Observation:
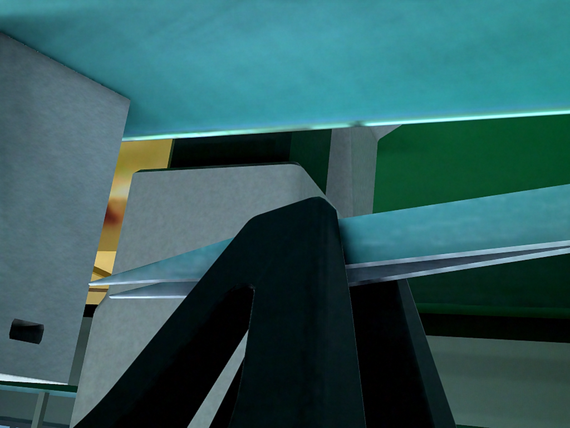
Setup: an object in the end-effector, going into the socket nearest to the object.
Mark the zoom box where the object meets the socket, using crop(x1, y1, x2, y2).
crop(0, 138, 290, 428)
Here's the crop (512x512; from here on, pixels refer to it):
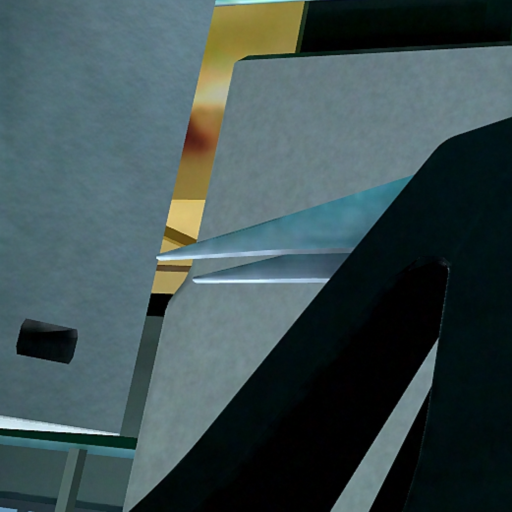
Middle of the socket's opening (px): (47, 341)
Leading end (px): (177, 268)
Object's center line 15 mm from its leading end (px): (253, 256)
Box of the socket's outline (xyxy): [14, 317, 79, 364]
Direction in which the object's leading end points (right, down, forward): [-0.72, 0.16, 0.67]
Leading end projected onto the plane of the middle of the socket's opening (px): (42, 286)
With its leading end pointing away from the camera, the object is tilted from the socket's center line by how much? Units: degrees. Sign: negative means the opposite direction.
0
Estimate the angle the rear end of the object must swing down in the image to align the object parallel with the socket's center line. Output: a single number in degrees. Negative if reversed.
1
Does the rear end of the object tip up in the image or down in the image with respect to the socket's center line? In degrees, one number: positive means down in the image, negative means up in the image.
-1
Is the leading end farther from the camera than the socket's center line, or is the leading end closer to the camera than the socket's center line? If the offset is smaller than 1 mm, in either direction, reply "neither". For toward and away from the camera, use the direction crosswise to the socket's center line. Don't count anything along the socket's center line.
neither
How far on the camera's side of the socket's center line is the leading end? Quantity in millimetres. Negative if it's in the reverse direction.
0.4
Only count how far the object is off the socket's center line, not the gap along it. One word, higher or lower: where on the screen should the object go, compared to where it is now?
lower
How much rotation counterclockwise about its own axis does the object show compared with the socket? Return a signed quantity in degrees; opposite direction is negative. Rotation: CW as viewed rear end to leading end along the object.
-16
